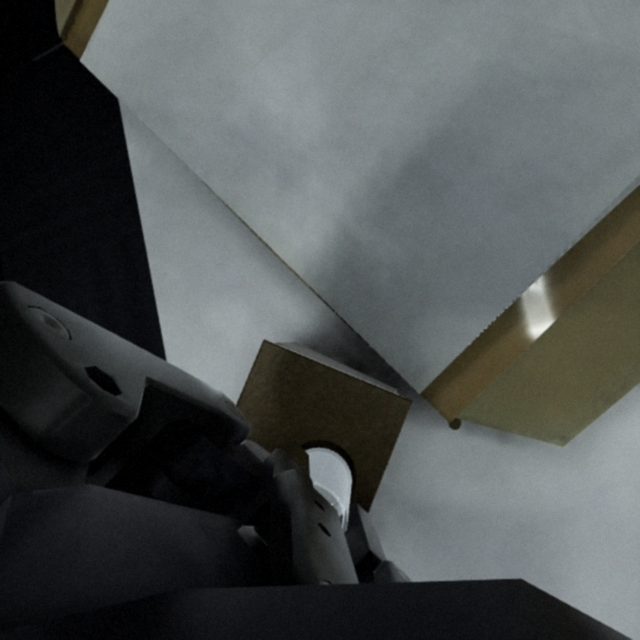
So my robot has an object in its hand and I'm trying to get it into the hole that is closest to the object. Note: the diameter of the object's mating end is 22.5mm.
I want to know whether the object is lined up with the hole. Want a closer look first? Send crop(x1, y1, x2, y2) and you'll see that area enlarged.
crop(240, 380, 390, 530)
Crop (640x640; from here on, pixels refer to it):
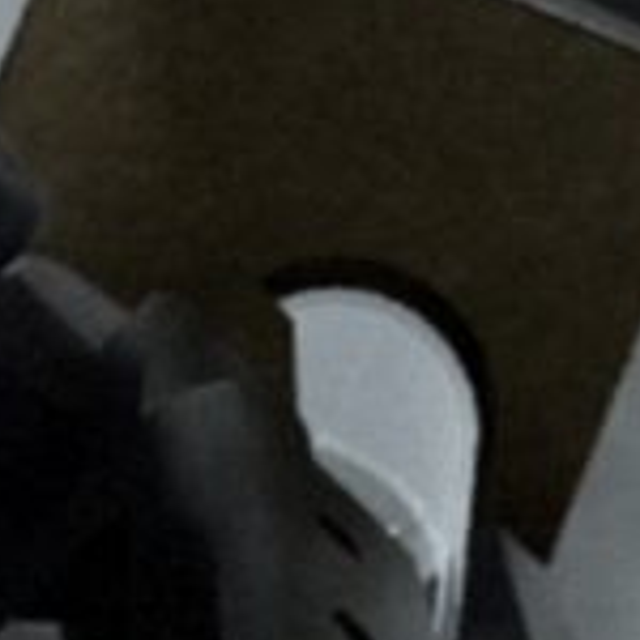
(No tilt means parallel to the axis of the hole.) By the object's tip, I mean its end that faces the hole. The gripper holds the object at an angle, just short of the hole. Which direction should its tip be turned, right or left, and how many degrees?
Left, 7 degrees
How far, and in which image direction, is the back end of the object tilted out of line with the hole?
7° to the left
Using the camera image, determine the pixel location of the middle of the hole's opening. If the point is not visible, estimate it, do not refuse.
[340, 415]
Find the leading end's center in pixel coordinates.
[341, 418]
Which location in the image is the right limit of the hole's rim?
[497, 415]
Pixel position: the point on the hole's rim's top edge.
[340, 255]
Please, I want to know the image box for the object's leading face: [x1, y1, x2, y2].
[208, 285, 477, 551]
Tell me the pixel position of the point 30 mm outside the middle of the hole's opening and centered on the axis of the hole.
[341, 526]
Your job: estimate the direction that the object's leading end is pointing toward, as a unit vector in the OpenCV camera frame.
[0.12, -0.05, 0.99]
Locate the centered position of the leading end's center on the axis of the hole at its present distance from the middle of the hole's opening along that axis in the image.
[340, 423]
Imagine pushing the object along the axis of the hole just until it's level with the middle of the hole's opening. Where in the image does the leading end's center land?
[341, 411]
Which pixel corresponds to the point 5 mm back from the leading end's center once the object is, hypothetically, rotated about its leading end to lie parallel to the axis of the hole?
[341, 434]
